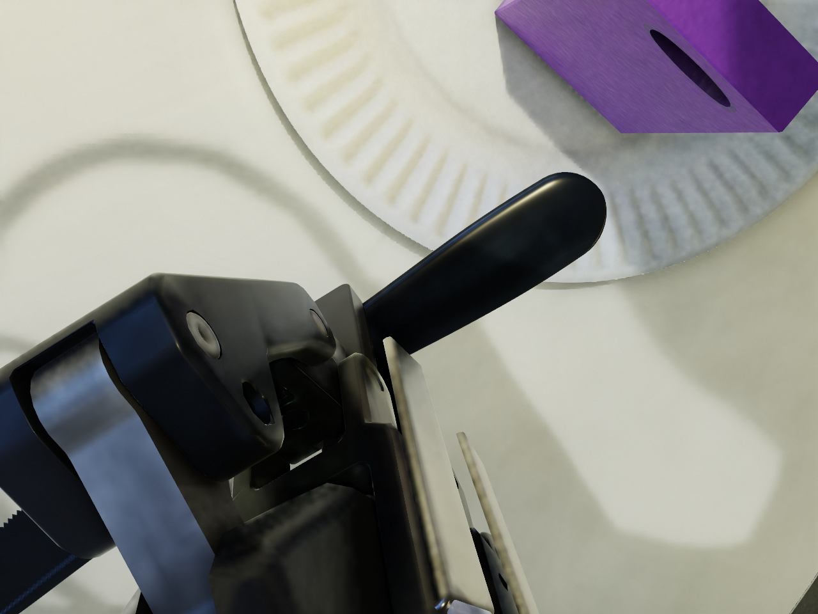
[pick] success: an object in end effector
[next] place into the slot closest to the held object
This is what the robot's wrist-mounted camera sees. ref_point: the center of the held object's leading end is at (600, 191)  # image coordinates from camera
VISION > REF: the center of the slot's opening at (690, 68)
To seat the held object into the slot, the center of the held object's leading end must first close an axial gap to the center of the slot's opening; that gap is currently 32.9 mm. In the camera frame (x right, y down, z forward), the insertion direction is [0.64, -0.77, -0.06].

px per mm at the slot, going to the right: 4.6
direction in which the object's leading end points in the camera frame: [0.84, -0.54, -0.05]
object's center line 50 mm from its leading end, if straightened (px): (456, 364)
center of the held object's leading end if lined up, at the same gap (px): (593, 185)
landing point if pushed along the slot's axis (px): (697, 75)
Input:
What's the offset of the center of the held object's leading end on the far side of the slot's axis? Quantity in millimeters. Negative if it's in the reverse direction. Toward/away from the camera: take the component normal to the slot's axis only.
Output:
+0.5
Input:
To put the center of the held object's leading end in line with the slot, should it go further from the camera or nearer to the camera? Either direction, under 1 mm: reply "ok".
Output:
ok
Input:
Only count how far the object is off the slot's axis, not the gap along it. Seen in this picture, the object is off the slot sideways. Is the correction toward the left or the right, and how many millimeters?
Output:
Toward the left, 2.1 mm
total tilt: 17 degrees
